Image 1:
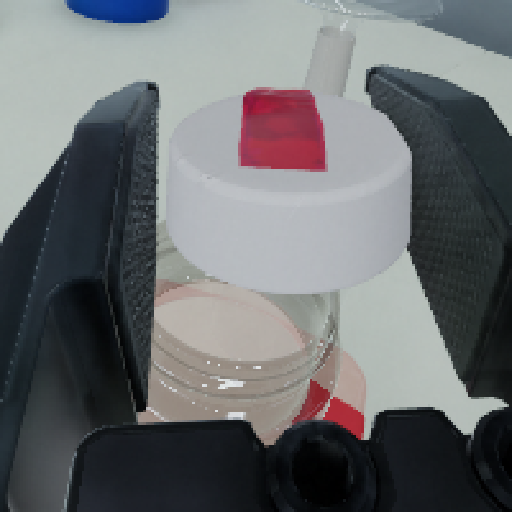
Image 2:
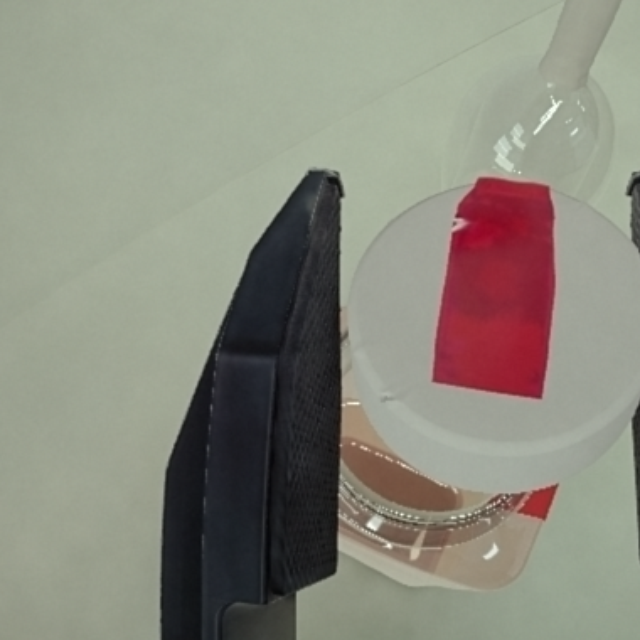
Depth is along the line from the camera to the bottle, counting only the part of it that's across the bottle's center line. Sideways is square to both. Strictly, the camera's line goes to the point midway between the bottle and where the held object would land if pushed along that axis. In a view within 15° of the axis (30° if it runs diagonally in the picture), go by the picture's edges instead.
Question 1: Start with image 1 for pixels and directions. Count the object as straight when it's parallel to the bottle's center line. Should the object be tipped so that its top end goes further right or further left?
right
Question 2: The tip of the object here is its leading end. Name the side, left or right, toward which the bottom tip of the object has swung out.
right
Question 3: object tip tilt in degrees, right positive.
11
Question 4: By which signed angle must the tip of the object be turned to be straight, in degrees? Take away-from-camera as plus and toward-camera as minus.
+2°
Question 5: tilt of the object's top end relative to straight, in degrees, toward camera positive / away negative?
-2°
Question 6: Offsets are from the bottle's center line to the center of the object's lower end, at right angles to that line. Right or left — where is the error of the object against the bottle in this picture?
Right
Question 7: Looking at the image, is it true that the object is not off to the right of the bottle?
No
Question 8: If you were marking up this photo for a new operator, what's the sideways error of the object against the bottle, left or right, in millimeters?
Right, 6.0 mm
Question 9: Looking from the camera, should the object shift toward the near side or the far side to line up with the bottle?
Near side
